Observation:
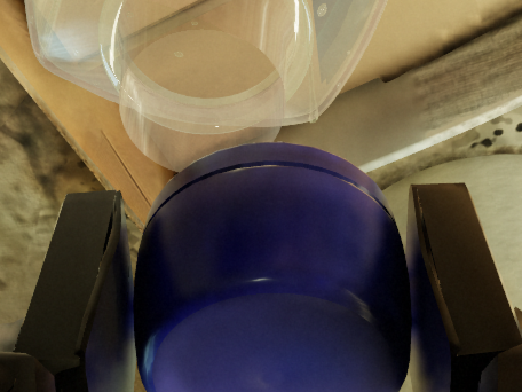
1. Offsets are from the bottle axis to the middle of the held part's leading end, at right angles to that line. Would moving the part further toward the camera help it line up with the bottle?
Yes
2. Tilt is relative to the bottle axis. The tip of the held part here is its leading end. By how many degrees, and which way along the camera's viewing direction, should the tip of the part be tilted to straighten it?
6° away from the camera
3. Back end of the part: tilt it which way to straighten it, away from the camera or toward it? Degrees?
Toward the camera, 6°
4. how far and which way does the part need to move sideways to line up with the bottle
8.7 mm left
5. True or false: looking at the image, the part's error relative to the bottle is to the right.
True
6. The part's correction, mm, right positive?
-8.7 mm
